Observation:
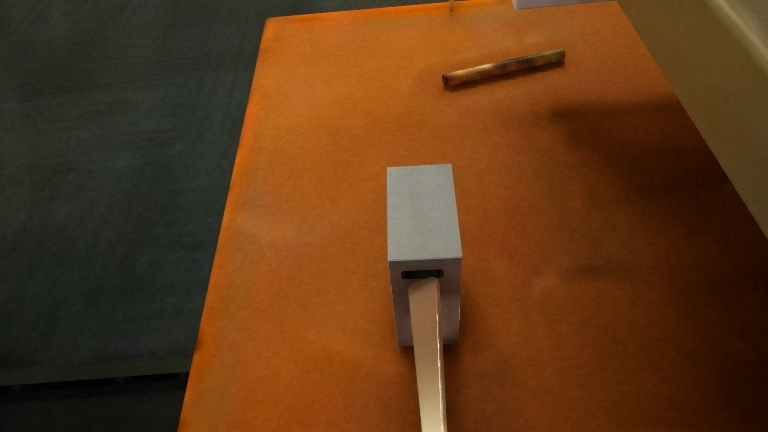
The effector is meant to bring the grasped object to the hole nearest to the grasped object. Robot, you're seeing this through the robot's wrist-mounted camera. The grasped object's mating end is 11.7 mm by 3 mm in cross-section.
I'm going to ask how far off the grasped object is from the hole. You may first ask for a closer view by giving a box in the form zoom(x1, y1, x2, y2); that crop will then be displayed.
zoom(340, 250, 490, 400)
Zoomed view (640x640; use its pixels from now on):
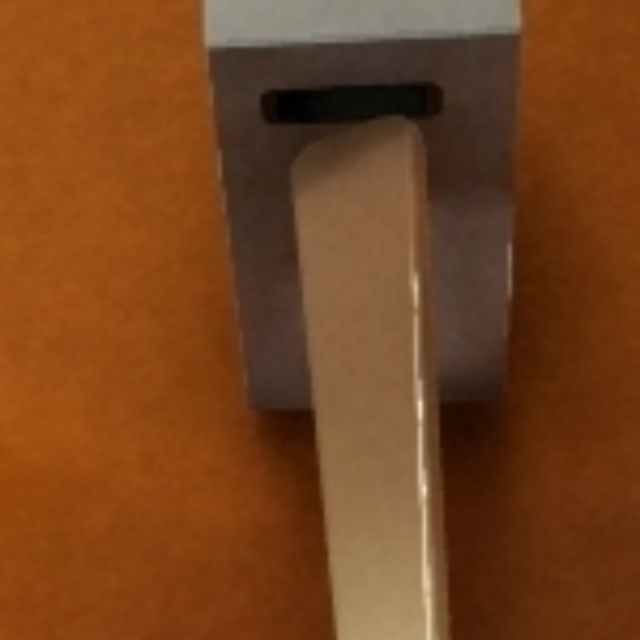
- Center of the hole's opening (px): [351, 103]
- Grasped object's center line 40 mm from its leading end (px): [384, 518]
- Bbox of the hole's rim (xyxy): [274, 85, 428, 122]
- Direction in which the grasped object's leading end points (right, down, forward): [0.00, -0.60, 0.80]
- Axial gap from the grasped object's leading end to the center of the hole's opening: 3.2 mm
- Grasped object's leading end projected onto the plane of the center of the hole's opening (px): [353, 105]
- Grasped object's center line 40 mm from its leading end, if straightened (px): [382, 577]
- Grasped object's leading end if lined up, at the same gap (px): [353, 134]
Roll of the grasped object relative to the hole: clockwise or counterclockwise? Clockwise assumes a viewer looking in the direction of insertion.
Counterclockwise
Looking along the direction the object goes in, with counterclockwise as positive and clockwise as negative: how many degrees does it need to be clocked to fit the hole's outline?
-24°
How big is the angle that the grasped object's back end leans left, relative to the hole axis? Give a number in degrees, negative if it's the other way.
-1
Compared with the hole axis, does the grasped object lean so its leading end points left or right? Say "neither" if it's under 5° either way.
neither
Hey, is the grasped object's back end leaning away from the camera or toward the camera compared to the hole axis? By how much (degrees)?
Toward, 12°
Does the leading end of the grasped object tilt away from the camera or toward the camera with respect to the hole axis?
Away
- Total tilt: 12°
